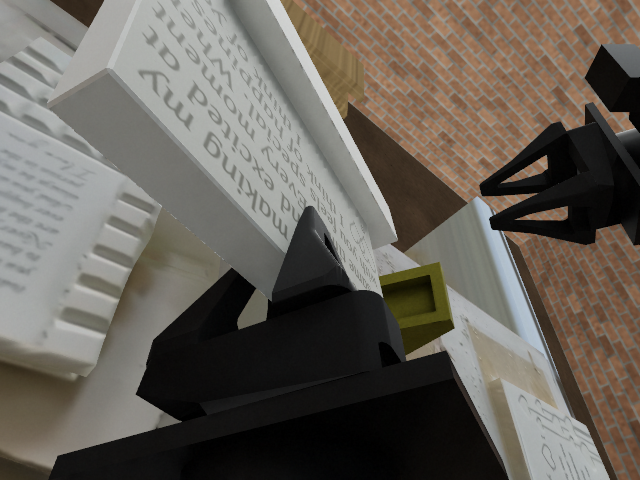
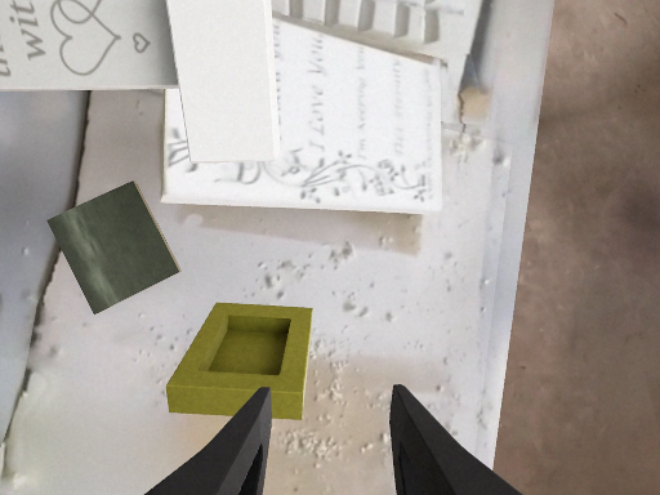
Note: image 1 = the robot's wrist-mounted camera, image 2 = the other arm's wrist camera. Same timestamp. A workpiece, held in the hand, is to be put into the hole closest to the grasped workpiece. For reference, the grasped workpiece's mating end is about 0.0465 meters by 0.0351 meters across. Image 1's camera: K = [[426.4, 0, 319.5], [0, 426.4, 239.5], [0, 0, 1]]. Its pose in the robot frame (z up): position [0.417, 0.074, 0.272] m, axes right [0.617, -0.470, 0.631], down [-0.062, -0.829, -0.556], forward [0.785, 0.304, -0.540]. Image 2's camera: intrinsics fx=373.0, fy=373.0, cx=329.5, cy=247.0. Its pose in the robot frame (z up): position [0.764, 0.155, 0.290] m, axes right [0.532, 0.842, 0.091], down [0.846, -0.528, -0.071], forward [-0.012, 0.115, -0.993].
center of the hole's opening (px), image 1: (405, 298)
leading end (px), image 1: (365, 234)
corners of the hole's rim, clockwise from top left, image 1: (378, 286), (429, 274), (436, 311), (380, 322)
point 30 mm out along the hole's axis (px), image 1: (396, 281)
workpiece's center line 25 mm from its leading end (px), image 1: (353, 215)
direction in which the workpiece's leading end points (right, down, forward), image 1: [0.43, 0.55, 0.72]
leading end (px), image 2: (240, 155)
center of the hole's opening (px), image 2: (249, 341)
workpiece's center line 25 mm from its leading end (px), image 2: (235, 97)
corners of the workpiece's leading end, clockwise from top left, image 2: (189, 163), (212, 150), (280, 148), (276, 161)
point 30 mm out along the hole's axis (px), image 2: (248, 294)
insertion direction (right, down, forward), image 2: [-0.06, 0.93, 0.36]
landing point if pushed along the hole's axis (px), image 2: (246, 339)
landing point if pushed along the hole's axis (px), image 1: (403, 300)
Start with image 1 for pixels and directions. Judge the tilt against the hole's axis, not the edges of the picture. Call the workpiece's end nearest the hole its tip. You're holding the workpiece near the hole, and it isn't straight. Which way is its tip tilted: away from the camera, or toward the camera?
away
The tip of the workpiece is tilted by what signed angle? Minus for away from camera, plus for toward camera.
-4°
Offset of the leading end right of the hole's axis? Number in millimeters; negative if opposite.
-3
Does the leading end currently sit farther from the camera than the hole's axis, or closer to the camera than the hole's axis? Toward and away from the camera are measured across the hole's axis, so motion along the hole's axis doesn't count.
closer
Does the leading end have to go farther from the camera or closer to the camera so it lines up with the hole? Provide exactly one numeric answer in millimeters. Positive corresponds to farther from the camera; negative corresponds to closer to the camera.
2
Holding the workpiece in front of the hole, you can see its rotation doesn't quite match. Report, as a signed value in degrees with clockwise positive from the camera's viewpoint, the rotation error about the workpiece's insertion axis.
-6 degrees
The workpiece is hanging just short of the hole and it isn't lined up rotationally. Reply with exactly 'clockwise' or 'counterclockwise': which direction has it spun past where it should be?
counterclockwise
